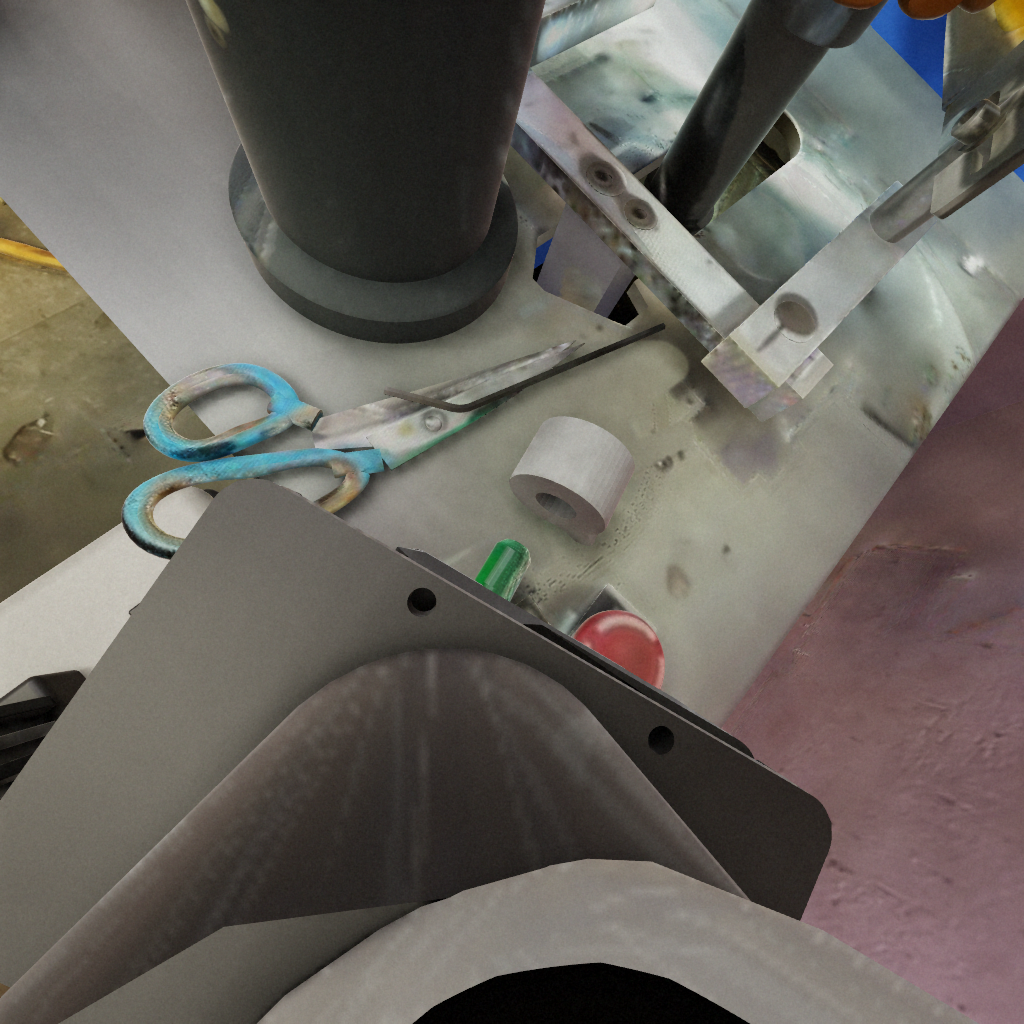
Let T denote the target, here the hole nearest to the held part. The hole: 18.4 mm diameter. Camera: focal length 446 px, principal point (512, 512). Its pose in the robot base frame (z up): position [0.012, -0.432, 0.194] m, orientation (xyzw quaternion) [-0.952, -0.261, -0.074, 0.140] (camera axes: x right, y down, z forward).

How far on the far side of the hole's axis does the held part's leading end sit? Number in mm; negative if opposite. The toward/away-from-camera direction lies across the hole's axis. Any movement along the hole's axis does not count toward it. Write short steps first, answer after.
Leading end at (518, 544), hole at (555, 506)
Gap along the axis ≈ 22.0 mm
Pushed straight in, it lands at (544, 497)
Its miss has a component of 2.0 px closer to the camera
Scale that way ≈ 0.9 px/mm
Offset = 2.0 / 0.9 = 2.2 mm
Final answer: -2.2

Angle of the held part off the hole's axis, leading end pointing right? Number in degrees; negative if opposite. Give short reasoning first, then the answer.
Leading end at (518, 544)
10 mm back along its center line: (505, 566)
If it were straight, that would be at (505, 566)
The difference has a component of 0.0 px left
At about 2.64 px/mm, that's 0.0 / 2.64 = 0.0 mm
Its tail end leans asin(0.0 / 10) = 0° that way
Final answer: 0

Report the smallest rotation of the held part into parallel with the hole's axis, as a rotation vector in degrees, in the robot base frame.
[0, 0, 0]

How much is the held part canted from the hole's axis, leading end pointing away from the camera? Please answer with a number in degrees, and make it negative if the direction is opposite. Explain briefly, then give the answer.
If it were straight, the held part would be seen about 75° from end-on
It's seen about 76° from end-on
Its tail end leans 76 - 75 = 1° farther from the camera, so its leading end points closer to the camera
Final answer: -1

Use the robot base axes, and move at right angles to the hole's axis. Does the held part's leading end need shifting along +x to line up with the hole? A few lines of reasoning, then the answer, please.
Move right ≈ 5.8 mm, along [0.99, 0.00, 0.14]
Move farther from the camera ≈ 2.2 mm, along [0.14, 0.00, -0.99]
x: 5.8 × 0.99 + 2.2 × 0.14 = 6.0 mm
Final answer: Yes

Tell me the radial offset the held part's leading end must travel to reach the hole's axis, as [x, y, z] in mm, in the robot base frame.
[6.0, 0.0, -1.3]

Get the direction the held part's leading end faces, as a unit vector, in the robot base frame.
[0.00, 1.00, 0.00]

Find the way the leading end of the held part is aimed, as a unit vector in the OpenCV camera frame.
[0.48, -0.83, 0.30]

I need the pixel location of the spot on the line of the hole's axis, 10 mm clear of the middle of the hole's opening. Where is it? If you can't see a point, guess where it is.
(544, 526)

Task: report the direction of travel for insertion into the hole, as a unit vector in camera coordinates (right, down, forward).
[0.48, -0.82, 0.31]

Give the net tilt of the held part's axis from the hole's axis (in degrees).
0
